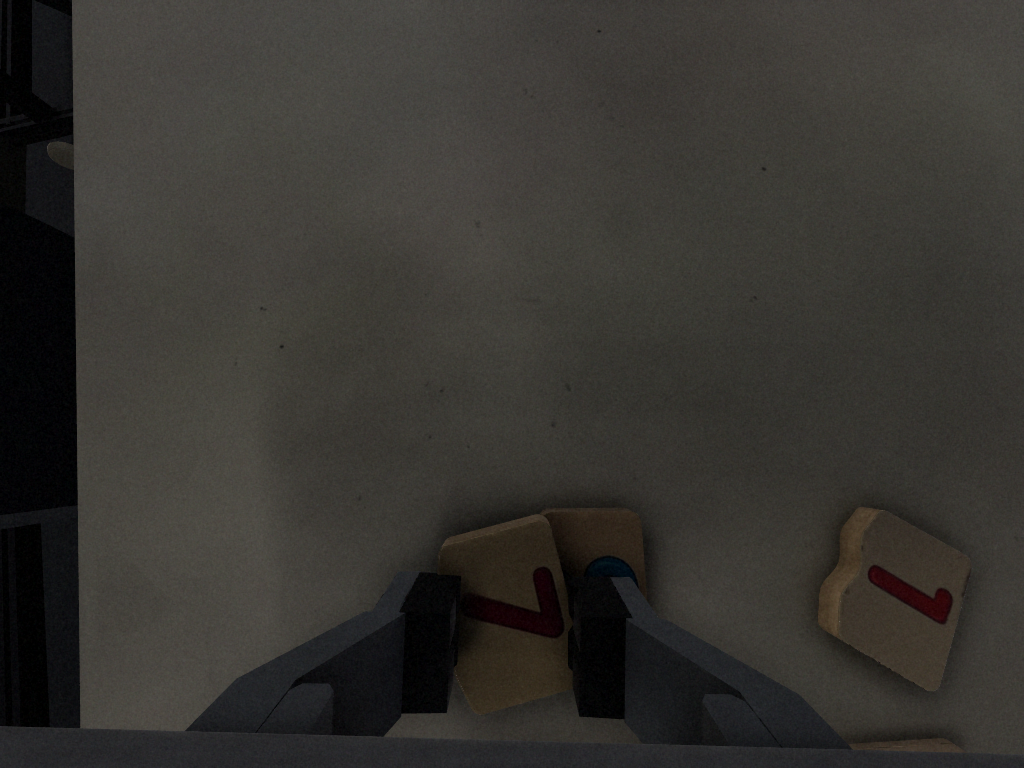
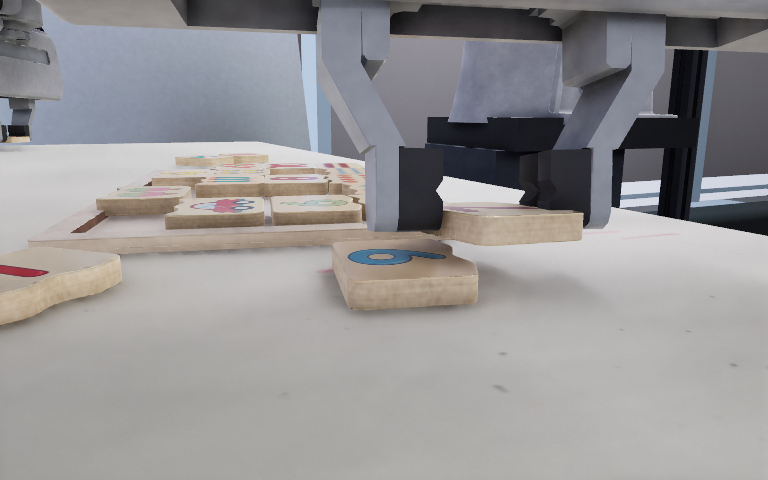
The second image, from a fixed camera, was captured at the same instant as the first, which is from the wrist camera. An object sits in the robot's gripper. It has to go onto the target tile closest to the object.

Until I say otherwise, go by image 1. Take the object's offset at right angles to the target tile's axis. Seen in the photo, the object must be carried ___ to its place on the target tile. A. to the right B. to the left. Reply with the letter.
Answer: A
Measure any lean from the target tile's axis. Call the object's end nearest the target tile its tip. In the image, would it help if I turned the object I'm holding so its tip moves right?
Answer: No
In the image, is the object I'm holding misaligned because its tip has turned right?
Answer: Yes
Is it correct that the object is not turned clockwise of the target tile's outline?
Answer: Yes
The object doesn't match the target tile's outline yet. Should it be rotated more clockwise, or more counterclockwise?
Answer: It should be rotated more clockwise.
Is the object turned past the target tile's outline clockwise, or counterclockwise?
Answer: counterclockwise
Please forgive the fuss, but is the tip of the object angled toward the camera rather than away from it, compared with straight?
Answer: Yes
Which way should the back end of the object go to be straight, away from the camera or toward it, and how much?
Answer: Toward the camera, 4 degrees.
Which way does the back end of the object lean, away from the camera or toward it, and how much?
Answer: Away from the camera, 4 degrees.
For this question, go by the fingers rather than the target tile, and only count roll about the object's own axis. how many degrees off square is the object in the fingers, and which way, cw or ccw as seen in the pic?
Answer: 16° ccw
